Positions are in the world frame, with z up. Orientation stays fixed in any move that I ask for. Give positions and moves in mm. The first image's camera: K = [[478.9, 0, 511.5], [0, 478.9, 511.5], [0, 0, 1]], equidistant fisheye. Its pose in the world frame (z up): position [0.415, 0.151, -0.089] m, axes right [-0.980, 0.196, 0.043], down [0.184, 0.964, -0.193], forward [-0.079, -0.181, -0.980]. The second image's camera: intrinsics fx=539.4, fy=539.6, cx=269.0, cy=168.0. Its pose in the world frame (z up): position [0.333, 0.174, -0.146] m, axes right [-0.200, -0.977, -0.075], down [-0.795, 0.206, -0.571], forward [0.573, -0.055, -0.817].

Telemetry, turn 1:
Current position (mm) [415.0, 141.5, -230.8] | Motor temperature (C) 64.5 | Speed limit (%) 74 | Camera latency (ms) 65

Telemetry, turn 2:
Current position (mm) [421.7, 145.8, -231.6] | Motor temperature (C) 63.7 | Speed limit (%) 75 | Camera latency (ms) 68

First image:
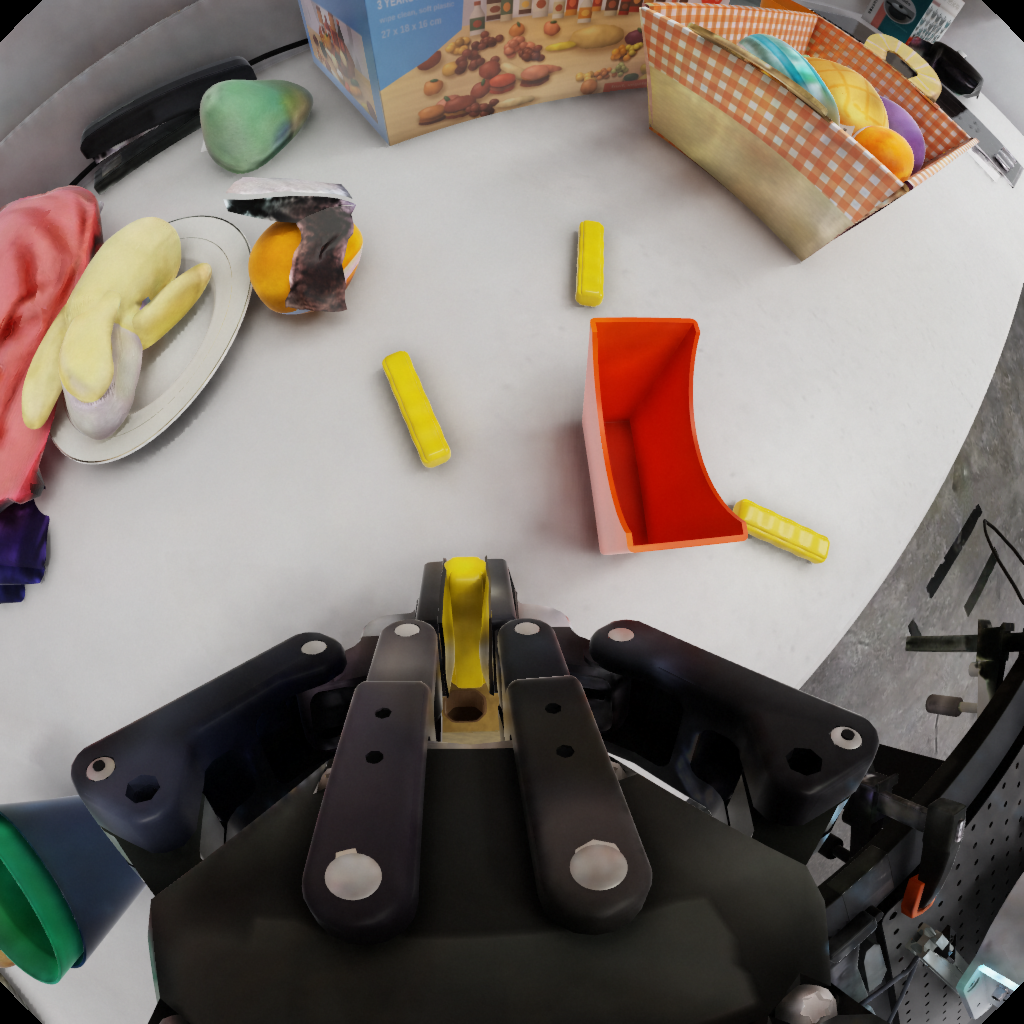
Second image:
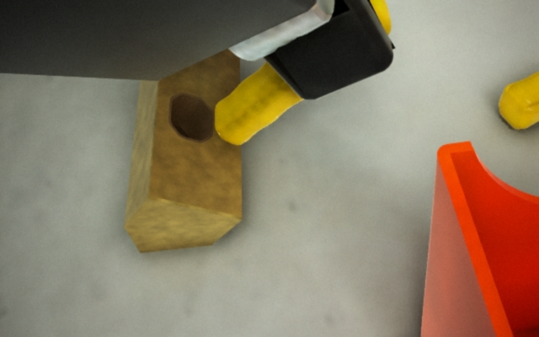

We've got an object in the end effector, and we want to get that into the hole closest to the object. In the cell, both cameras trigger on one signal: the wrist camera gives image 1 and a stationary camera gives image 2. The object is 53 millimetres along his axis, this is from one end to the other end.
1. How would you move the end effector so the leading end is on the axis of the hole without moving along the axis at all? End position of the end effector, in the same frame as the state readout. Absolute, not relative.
[424.6, 152.8, -226.2]
